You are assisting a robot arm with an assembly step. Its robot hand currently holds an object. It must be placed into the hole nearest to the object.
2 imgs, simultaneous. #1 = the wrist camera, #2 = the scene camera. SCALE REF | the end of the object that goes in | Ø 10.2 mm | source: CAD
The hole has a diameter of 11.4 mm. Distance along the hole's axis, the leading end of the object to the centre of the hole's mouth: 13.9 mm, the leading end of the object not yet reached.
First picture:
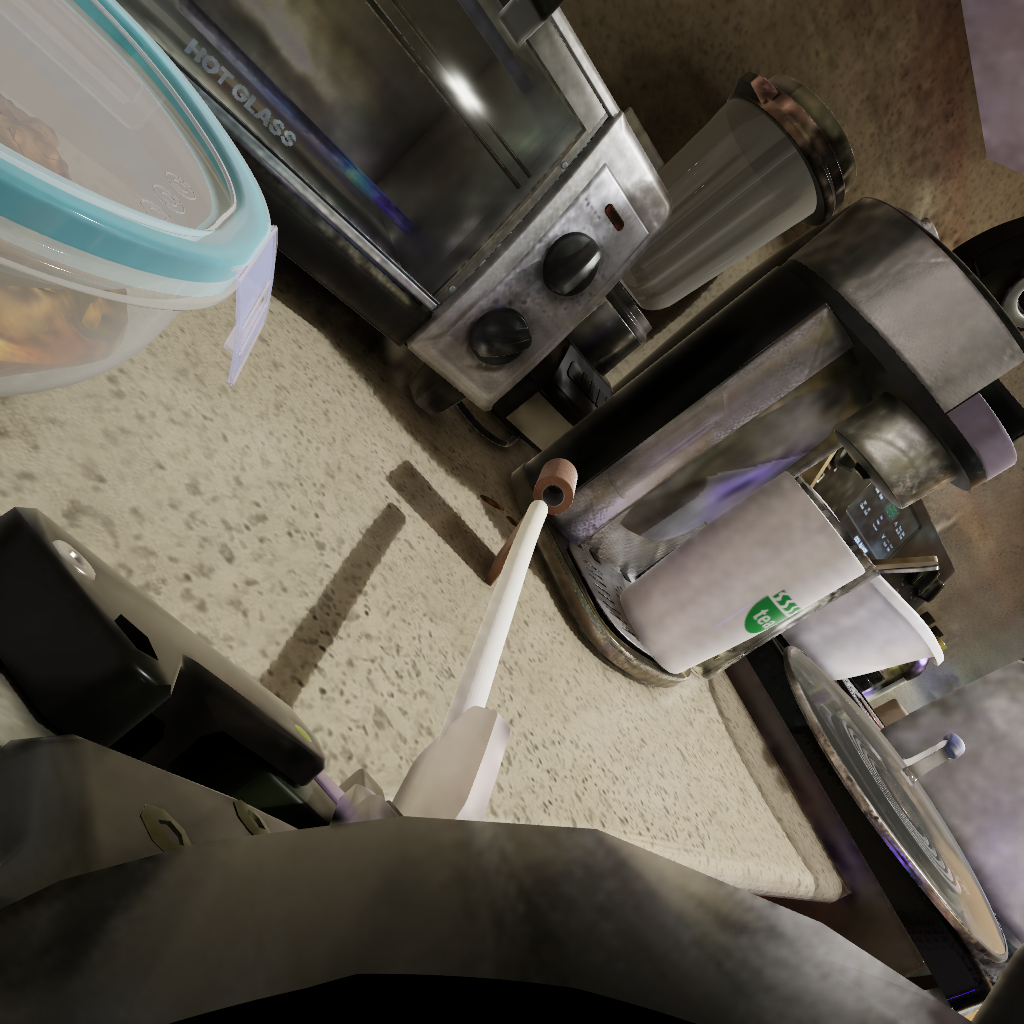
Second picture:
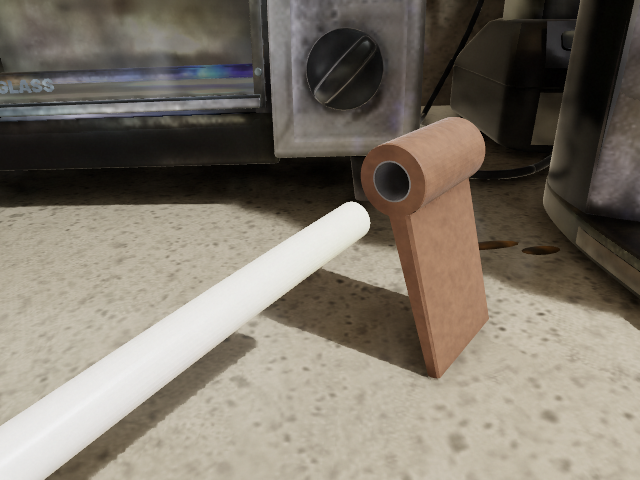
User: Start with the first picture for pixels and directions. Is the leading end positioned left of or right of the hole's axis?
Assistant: left

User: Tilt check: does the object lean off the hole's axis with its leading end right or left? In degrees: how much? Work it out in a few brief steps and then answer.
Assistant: Leading end at (539, 508)
50 mm back along its center line: (520, 545)
If it were straight, that would be at (527, 542)
The difference has a component of 5.4 px left
At about 2.24 px/mm, that's 5.4 / 2.24 = 2.4 mm
Its tail end leans asin(2.4 / 50) = 3° that way, so its leading end points right
=> right, 3°

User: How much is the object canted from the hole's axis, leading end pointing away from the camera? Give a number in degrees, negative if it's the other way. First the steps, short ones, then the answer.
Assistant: If it were straight, the object would be seen about 19° from end-on
It's seen about 22° from end-on
Its tail end leans 22 - 19 = 3° away from the camera, so its leading end points toward the camera
=> -3

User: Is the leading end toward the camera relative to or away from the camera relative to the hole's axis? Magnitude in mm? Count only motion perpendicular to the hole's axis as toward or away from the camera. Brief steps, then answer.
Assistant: The first picture: leading end at (539, 508), hole at (553, 495)
The second picture: leading end at (358, 216), hole at (391, 181)
Let g be the gap along the axis, d the offset away from the first picture's camera, and s the offset to the right in the first picture
s ≈ -5.0 mm
In the first picture it looks 8.1 mm out along the axis: 0.3 g + 0.95 d + 0.02 s = 8.1
In the second picture it looks 12.2 mm out along the axis: 0.59 g + 0.01 d - 0.81 s = 12.2
Solving: g = 13.7 mm, d = 4.3 mm
=> away, 4.3 mm
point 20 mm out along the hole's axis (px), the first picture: (549, 507)
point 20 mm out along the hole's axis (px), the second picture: (350, 203)
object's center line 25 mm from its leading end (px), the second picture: (297, 257)
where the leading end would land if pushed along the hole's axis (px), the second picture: (385, 201)
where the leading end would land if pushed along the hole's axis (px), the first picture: (541, 500)
